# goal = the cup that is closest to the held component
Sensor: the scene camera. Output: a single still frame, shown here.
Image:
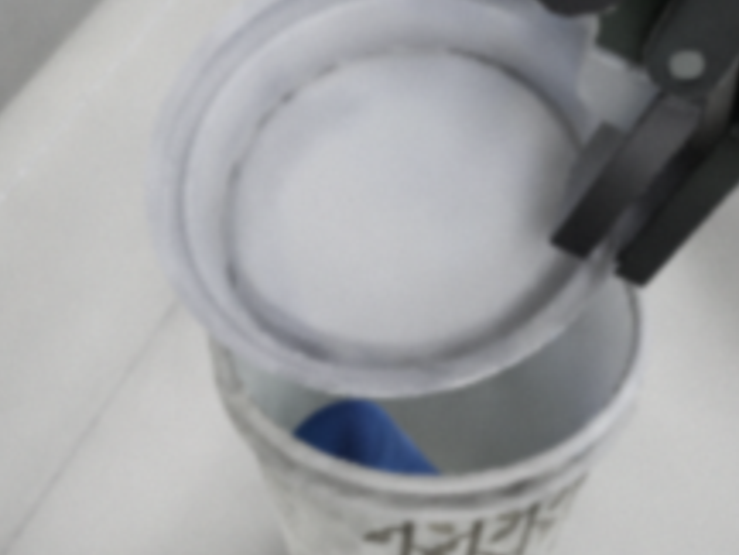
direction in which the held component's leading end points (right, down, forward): [0.20, 0.31, 0.93]
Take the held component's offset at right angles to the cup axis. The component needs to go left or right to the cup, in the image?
Right
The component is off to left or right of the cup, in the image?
Left
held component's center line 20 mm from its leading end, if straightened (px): [401, 124]
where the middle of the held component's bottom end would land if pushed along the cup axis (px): [399, 274]
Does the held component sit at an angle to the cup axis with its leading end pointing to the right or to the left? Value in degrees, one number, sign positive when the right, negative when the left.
6
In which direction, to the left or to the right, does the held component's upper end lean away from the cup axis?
left
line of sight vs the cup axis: 43 degrees
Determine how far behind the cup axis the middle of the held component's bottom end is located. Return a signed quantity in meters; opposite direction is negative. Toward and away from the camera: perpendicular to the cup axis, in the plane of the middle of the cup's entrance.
0.008
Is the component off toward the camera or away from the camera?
away from the camera
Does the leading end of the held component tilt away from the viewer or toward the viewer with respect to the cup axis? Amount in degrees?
away, 20 degrees
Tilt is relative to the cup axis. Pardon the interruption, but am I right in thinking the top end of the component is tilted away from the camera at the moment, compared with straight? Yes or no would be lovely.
No
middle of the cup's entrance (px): [425, 303]
